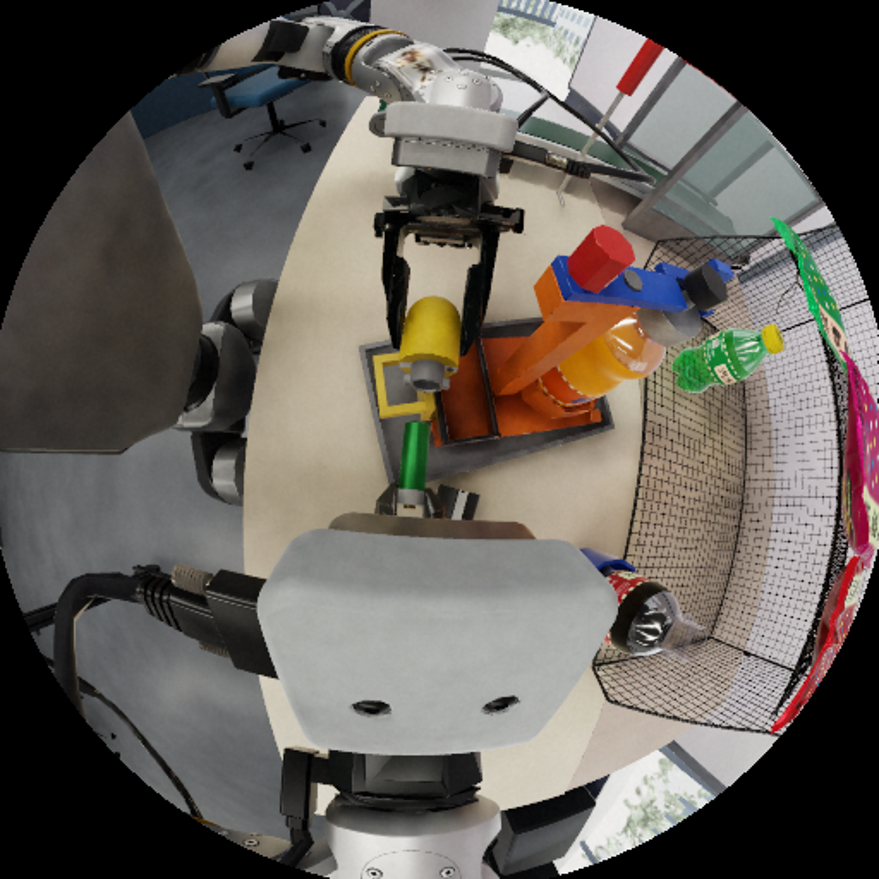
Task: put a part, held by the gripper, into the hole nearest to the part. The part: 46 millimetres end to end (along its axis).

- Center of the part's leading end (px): (417, 424)
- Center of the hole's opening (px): (426, 386)
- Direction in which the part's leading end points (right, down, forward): [0.09, -0.97, 0.21]
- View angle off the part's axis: 75 degrees
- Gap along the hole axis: 22.3 mm
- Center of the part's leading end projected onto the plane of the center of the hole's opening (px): (421, 387)
